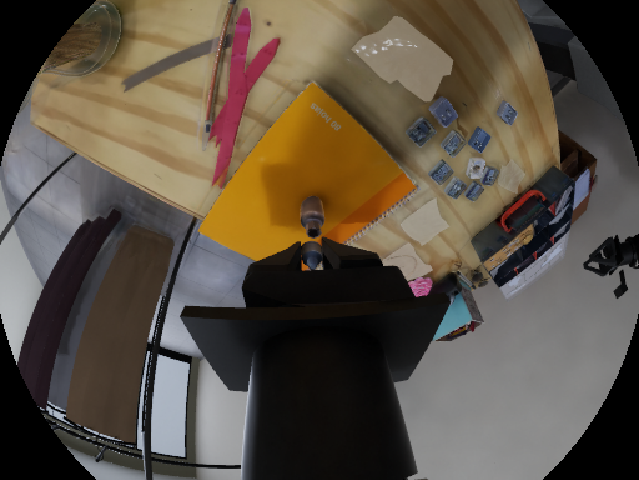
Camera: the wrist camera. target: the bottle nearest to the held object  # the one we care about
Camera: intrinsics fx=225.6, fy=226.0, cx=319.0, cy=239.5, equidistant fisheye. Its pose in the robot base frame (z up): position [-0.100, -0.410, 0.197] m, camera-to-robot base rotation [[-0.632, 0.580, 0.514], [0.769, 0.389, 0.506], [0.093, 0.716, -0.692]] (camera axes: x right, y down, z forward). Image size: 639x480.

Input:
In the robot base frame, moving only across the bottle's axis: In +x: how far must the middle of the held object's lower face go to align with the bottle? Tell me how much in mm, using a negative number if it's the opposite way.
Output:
-4
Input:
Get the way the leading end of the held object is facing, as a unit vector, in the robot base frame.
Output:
[0.16, 0.14, -0.98]
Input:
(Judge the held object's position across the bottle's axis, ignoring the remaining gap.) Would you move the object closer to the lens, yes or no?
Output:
Yes
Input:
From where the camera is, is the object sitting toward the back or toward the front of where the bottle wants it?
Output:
back
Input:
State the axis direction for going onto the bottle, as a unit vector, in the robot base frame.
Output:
[0.00, 0.00, -1.00]
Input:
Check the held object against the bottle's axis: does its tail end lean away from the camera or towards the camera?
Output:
Towards
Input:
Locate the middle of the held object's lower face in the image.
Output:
(311, 249)
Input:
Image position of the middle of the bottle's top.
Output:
(313, 233)
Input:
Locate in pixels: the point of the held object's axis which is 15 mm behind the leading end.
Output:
(312, 261)
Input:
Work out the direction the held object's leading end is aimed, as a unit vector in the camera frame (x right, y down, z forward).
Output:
[-0.08, -0.55, 0.83]
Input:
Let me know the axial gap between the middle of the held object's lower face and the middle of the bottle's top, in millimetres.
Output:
15
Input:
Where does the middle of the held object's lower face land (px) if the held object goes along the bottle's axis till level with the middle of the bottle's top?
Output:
(309, 236)
